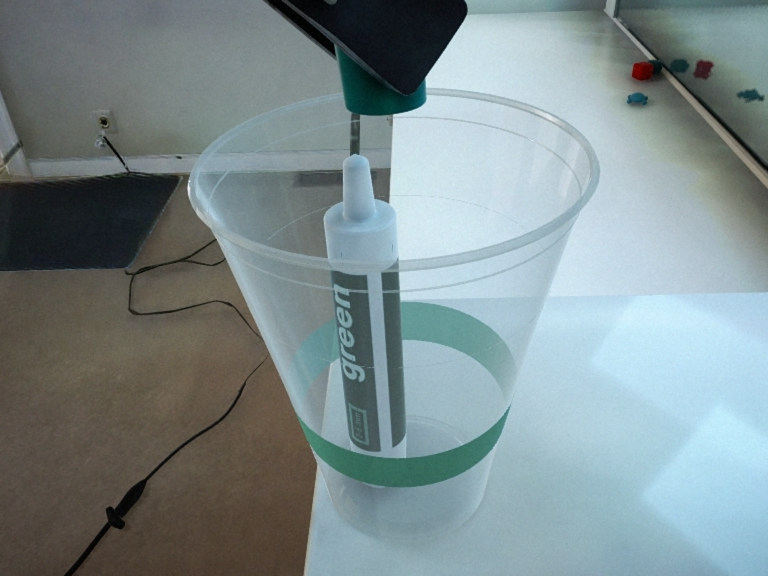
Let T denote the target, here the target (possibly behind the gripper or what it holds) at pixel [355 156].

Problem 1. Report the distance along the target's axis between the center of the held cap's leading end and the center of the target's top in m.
0.0127 m

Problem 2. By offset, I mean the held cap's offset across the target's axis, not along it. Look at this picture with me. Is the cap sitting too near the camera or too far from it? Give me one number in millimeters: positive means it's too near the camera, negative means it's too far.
+2.6 mm

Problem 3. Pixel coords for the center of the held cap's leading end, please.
x=385, y=104

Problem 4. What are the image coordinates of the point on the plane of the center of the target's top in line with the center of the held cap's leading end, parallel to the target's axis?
x=388, y=158

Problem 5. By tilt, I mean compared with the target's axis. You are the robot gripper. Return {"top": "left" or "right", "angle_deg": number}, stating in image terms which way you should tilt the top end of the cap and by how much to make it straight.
{"top": "right", "angle_deg": 3}

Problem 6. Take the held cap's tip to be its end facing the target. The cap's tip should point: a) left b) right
a

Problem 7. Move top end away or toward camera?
toward

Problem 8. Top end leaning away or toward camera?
away

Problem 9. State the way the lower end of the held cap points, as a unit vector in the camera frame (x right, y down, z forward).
[0.11, 0.84, 0.53]

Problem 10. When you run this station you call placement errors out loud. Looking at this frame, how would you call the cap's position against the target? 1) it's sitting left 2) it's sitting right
2

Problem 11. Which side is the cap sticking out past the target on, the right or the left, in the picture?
right

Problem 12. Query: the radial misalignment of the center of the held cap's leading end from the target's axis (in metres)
0.0081
